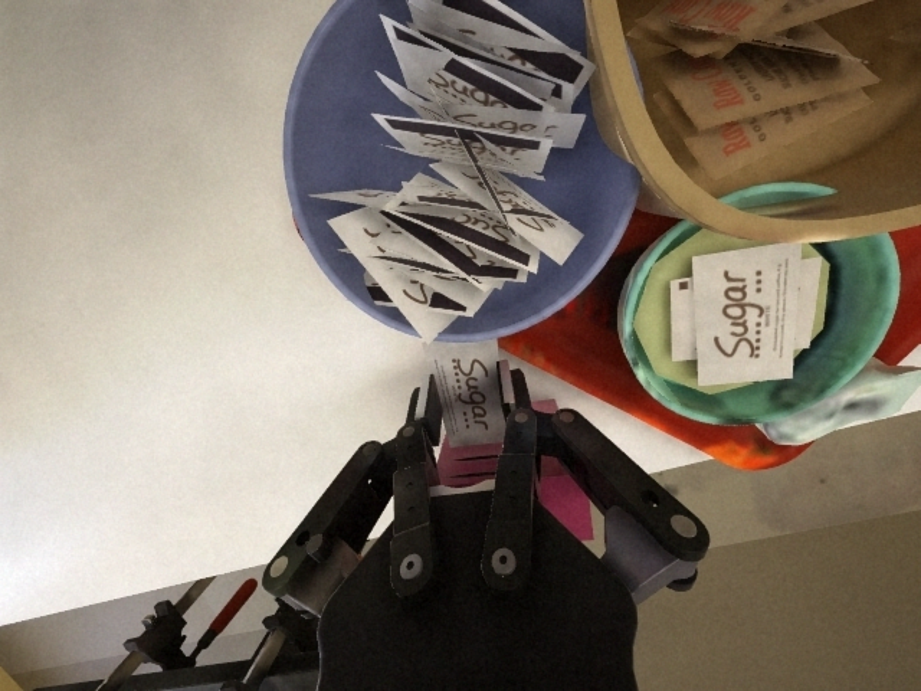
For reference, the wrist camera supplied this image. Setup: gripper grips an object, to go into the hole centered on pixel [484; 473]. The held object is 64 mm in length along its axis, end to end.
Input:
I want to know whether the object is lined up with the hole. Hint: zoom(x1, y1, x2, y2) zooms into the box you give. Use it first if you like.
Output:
zoom(400, 320, 580, 500)
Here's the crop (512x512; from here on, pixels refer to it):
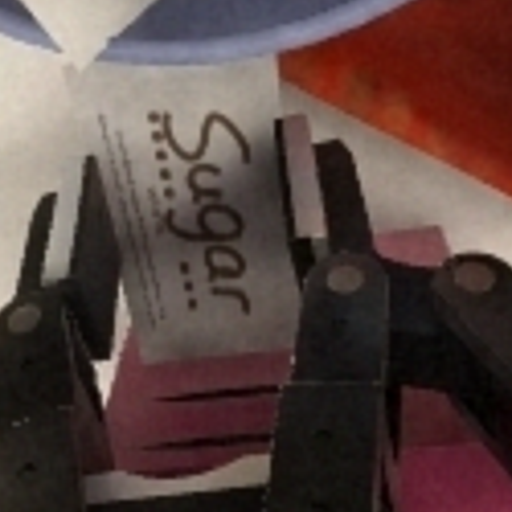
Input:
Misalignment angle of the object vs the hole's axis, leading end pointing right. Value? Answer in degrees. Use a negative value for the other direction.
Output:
-1
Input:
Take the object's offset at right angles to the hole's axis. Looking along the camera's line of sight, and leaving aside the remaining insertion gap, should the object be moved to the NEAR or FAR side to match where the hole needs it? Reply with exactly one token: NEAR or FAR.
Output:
NEAR
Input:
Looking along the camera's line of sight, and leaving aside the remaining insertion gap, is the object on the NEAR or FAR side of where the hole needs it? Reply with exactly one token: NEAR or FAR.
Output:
FAR
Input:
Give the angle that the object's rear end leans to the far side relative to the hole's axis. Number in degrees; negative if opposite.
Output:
7
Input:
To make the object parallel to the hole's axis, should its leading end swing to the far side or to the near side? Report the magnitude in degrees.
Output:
7° to the far side
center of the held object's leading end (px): (222, 355)
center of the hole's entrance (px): (241, 439)
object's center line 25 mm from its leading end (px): (200, 237)
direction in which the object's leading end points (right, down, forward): [0.18, 0.98, 0.11]
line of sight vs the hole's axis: 54°
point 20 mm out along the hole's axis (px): (221, 339)
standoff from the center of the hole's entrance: 3 mm
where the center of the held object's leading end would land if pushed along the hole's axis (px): (224, 368)
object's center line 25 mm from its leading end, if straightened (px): (198, 243)
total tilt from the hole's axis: 7°
